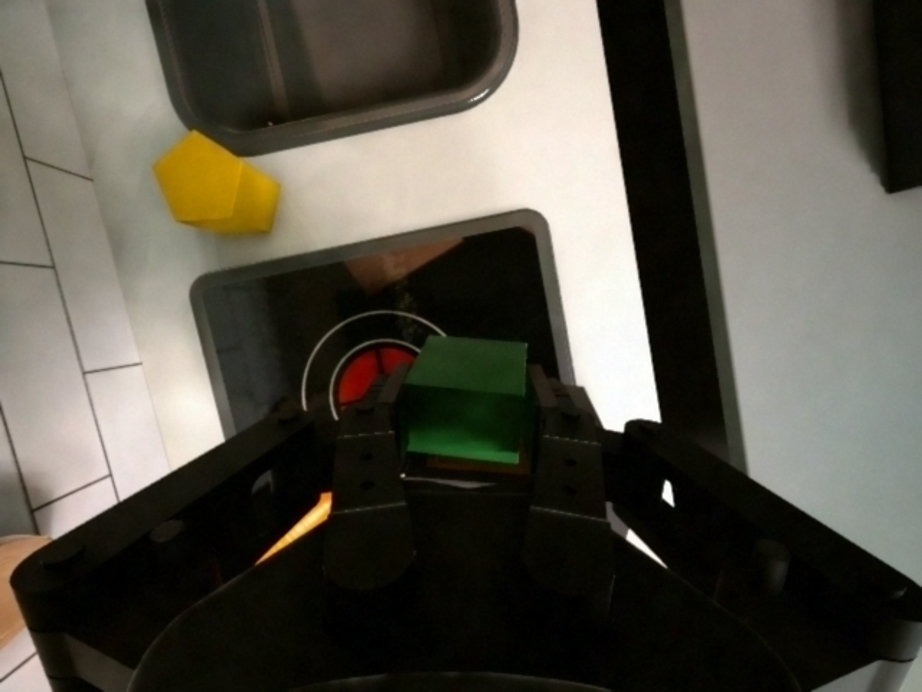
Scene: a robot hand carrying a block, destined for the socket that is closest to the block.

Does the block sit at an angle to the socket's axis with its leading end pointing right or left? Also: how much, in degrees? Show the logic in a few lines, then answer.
Leading end at (468, 424)
20 mm back along its center line: (469, 376)
If it were straight, that would be at (473, 375)
The difference has a component of 3.0 px left
At about 2.88 px/mm, that's 3.0 / 2.88 = 1.0 mm
Its tail end leans asin(1.0 / 20) = 3° that way, so its leading end points right
So: 3 deg right
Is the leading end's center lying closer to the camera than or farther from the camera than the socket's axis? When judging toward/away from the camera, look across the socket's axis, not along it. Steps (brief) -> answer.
Leading end at (468, 424), socket at (492, 431)
Gap along the axis ≈ 4.9 mm
Pushed straight in, it lands at (467, 435)
Its miss has a component of 6.5 px closer to the camera
Scale that way ≈ 1.54 px/mm
Offset = 6.5 / 1.54 = 4.2 mm
So: Closer
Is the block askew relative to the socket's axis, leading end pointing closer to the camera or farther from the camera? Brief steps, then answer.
If it were straight, the block would be seen about 57° from end-on
It's seen about 55° from end-on
Its tail end leans 57 - 55 = 2° closer to the camera, so its leading end points farther from the camera
So: Farther
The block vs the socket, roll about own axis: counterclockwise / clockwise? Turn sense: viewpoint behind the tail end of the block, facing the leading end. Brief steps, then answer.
Across its leading end, its midline runs from (418, 418) to (519, 429)
Matched to the socket, that would run from (417, 422) to (519, 425)
So it's rolled about 7° clockwise
So: Clockwise
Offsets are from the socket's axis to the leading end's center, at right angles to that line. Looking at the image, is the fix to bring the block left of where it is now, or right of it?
The fix is to bring it right.
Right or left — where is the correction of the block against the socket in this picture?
Right
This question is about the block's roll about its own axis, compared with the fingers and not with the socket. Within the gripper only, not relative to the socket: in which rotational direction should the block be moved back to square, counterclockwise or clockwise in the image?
Counterclockwise
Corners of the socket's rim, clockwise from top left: (442, 400), (537, 407), (554, 471), (434, 462)
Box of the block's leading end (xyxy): [404, 392, 521, 464]
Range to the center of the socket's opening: 16.7 cm
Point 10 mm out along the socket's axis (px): (495, 409)
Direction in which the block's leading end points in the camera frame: [-0.02, 0.91, 0.42]
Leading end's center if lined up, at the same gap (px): (493, 420)
